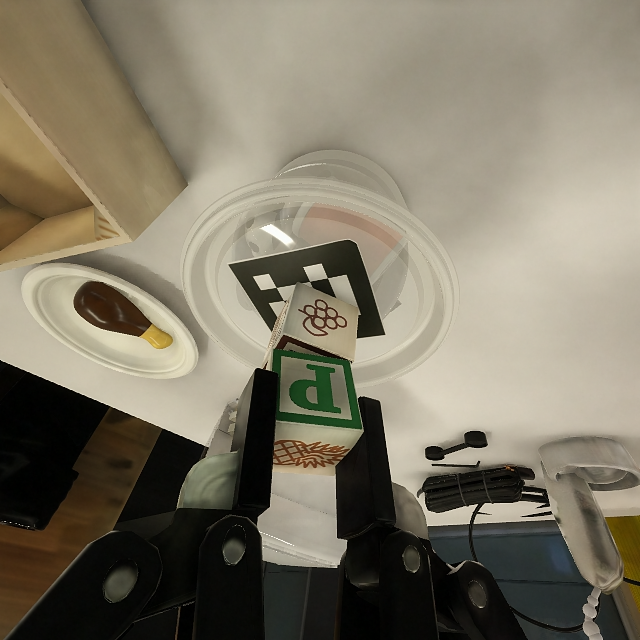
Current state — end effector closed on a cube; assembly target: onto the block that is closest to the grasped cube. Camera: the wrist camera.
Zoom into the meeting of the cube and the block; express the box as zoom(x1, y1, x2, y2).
zoom(230, 310, 450, 530)
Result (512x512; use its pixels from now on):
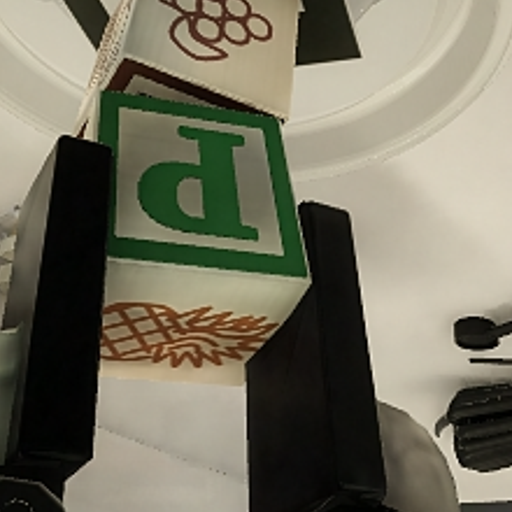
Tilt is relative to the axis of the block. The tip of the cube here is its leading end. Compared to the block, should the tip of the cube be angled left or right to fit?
Right.
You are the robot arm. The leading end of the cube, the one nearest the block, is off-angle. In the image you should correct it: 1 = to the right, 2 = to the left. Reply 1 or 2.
1
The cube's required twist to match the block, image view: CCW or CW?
CW
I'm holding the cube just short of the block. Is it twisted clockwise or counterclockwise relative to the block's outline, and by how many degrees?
Counterclockwise, 8 degrees.
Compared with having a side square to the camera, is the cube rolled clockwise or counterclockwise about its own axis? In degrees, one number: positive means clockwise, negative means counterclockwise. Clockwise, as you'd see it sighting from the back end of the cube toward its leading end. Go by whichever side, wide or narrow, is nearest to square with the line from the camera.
16
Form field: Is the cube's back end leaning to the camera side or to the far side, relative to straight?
The back end leans 10° to the camera side.
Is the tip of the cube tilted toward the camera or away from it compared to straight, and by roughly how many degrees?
Away from the camera, 10°
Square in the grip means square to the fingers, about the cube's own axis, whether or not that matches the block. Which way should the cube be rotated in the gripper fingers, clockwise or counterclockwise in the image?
Clockwise
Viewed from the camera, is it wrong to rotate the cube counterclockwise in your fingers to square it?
Yes
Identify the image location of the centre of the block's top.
(173, 133)
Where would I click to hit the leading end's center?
(167, 162)
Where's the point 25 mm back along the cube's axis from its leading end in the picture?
(172, 300)
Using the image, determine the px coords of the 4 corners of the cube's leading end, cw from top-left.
(97, 84), (281, 114), (226, 225), (63, 205)
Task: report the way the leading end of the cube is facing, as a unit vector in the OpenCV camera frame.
[-0.07, -0.63, 0.77]
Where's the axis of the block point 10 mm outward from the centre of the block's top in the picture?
(162, 184)
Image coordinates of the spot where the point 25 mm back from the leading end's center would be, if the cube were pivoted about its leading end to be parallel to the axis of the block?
(136, 310)
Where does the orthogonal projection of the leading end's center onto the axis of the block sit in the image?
(167, 161)
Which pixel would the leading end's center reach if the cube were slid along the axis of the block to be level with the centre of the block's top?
(173, 134)
